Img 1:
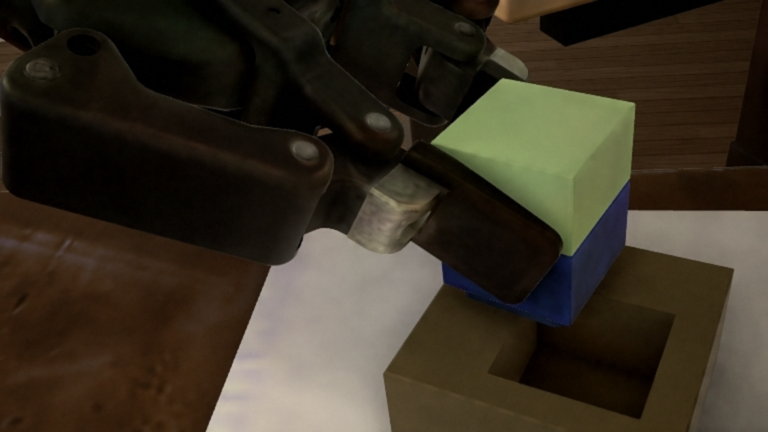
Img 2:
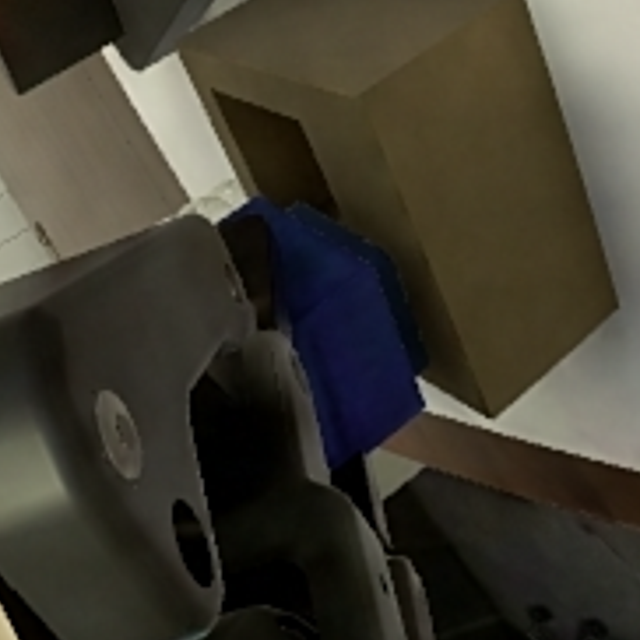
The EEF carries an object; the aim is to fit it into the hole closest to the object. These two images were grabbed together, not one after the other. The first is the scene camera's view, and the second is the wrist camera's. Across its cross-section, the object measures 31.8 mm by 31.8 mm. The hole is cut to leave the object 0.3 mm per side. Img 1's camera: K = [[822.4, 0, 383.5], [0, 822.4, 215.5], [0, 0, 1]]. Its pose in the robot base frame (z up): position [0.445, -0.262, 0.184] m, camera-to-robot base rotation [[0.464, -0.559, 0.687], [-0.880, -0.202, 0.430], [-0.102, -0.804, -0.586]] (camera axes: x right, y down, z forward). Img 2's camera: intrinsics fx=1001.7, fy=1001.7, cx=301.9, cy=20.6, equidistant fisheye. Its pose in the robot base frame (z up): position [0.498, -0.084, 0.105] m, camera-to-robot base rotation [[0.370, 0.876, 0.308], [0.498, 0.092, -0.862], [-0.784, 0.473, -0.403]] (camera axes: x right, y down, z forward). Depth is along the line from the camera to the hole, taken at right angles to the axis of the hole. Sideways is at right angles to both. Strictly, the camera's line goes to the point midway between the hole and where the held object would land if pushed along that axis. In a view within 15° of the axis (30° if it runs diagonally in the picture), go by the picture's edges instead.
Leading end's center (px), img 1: (535, 279)
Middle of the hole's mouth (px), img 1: (583, 343)
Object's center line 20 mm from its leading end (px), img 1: (534, 211)
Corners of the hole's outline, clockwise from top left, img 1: (537, 280), (676, 314), (640, 419), (486, 373)
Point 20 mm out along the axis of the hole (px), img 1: (587, 273)
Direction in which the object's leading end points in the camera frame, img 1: [0.11, 0.81, 0.58]
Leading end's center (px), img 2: (363, 284)
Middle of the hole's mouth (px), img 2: (287, 183)
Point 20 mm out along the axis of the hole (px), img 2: (192, 247)
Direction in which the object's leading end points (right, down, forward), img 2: [0.78, -0.48, 0.41]
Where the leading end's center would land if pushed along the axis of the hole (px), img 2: (370, 279)
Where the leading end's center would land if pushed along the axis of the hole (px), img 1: (535, 283)

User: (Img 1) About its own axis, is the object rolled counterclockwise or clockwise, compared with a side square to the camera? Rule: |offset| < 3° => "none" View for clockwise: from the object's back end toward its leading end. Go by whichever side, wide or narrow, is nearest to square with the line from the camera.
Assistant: Clockwise

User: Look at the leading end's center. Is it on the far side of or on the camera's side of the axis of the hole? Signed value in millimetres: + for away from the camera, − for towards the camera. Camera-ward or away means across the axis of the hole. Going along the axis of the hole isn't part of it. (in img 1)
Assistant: 18.9

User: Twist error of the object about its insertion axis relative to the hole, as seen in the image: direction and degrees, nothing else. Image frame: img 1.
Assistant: clockwise 7°

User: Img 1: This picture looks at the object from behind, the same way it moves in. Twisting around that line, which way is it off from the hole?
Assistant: Clockwise.

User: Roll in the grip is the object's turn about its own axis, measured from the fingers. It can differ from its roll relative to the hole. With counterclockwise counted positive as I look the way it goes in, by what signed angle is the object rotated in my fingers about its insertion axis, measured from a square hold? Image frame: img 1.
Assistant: -7°

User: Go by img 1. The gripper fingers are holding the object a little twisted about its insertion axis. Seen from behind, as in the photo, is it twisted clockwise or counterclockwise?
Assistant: Clockwise

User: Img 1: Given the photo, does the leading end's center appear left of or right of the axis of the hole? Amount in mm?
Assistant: 11.3 mm left

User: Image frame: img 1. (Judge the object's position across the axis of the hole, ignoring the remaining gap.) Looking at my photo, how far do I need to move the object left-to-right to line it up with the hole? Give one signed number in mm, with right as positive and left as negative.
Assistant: +11.3 mm

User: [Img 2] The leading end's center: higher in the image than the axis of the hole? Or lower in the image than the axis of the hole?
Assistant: Lower
